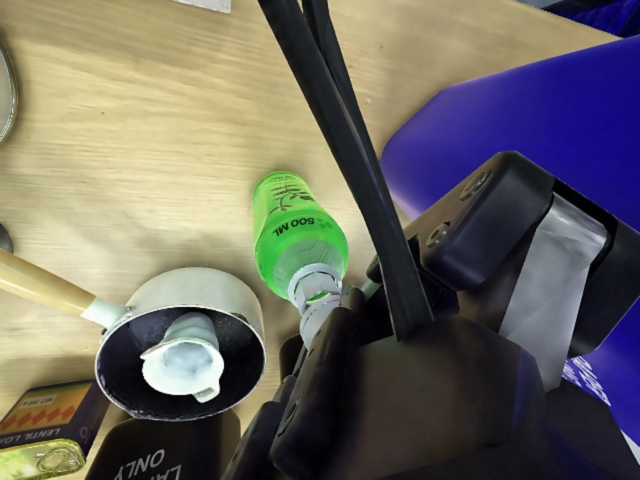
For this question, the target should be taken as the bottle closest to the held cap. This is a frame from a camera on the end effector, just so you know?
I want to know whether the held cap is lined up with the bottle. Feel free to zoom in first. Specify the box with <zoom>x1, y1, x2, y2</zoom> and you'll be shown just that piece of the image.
<zoom>270, 280, 370, 380</zoom>
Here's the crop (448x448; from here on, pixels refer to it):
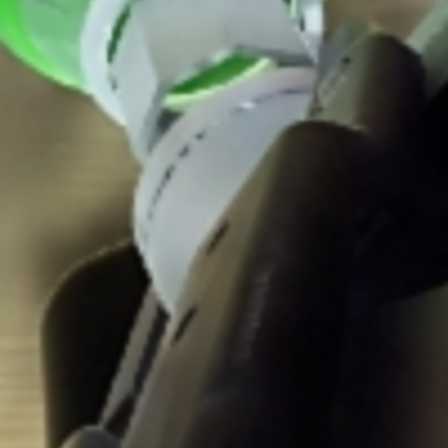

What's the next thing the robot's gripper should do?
Swing the held cap's rear end 9° to the left, pivoting on its leading end. Then guide it straight on.

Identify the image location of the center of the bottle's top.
[239, 132]

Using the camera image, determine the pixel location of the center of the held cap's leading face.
[260, 186]

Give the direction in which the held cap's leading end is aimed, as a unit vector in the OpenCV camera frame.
[-0.37, -0.34, 0.86]

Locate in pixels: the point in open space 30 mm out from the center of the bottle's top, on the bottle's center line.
[315, 335]

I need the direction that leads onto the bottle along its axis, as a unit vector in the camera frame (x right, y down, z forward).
[-0.23, -0.41, 0.88]

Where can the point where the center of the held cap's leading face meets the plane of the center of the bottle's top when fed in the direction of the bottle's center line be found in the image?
[241, 136]
